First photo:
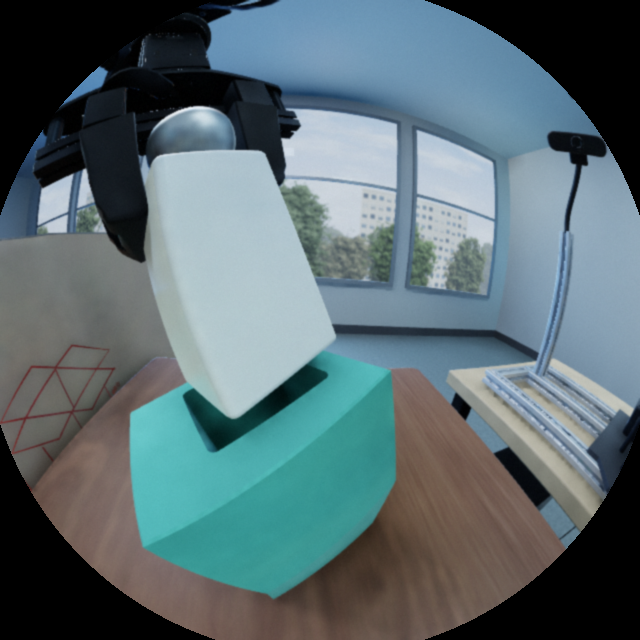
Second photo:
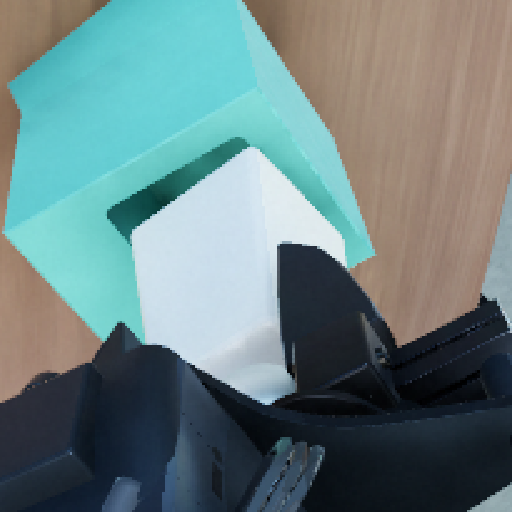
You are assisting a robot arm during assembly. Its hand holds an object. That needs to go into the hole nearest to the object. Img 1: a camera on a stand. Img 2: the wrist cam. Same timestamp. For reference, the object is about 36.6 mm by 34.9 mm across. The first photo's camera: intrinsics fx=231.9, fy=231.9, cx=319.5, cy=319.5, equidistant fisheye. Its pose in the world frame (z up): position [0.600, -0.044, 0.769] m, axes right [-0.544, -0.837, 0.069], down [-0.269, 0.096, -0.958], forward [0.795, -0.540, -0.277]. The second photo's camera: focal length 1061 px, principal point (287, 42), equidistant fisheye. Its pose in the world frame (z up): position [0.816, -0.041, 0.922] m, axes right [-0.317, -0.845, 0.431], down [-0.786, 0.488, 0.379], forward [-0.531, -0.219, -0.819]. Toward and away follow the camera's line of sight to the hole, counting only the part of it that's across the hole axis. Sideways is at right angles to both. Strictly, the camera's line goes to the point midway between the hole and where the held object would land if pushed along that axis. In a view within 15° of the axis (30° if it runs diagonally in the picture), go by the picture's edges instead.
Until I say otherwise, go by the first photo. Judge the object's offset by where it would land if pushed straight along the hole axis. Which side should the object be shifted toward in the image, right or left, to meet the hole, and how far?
Left, 5.6 mm

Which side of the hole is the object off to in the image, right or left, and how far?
Right, 5.6 mm

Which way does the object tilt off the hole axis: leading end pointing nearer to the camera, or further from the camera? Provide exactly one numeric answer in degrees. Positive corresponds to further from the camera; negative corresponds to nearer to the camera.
-1

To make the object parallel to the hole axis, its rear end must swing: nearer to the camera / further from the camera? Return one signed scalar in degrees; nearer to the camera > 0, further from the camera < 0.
1

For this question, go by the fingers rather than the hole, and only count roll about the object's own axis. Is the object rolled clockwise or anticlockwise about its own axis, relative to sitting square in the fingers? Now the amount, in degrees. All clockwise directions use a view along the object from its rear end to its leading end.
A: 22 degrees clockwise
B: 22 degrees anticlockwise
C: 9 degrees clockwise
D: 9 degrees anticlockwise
D

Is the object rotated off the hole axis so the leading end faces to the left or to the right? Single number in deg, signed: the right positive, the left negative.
2

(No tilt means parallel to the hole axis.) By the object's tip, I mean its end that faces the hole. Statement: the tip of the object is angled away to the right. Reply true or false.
true

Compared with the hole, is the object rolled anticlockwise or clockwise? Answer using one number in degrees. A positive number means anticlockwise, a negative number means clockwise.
8

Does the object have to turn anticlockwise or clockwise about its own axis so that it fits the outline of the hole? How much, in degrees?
clockwise, 8 degrees
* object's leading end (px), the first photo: (255, 363)
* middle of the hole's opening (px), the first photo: (245, 387)
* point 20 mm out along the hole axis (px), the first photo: (220, 326)
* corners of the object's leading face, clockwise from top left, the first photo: (186, 382), (267, 331), (340, 338), (234, 424)
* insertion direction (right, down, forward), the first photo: [0.22, 0.92, 0.33]
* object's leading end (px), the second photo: (237, 235)
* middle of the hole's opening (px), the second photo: (211, 226)
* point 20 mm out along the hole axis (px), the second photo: (219, 277)
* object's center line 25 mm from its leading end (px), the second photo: (245, 302)
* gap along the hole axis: 6.2 mm
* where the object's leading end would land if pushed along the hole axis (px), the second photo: (235, 220)
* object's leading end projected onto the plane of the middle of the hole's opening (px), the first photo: (262, 381)

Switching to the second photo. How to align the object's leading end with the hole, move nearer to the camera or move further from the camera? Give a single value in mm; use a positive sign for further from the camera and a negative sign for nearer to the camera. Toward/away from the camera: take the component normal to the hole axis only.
0.6

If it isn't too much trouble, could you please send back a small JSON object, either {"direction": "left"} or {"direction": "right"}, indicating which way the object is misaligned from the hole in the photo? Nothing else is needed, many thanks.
{"direction": "right"}

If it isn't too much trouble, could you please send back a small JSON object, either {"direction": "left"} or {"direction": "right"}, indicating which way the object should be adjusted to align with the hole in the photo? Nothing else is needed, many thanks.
{"direction": "left"}
